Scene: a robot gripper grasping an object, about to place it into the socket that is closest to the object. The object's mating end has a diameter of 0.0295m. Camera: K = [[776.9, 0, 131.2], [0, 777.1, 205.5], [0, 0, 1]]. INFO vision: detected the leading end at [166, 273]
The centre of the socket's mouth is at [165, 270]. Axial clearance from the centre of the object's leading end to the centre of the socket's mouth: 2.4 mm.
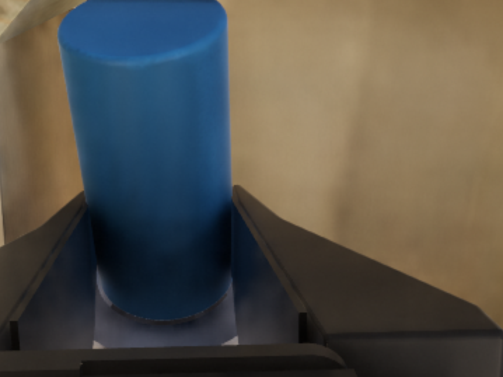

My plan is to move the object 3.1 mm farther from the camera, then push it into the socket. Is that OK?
Not yet. Swing the object's back end 4 deg closer to the camera, pivoting on its leading end. Then make that move, and slide it straight in.
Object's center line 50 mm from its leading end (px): [145, 71]
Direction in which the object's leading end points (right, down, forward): [0.10, 0.78, 0.62]
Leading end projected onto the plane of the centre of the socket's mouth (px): [167, 280]
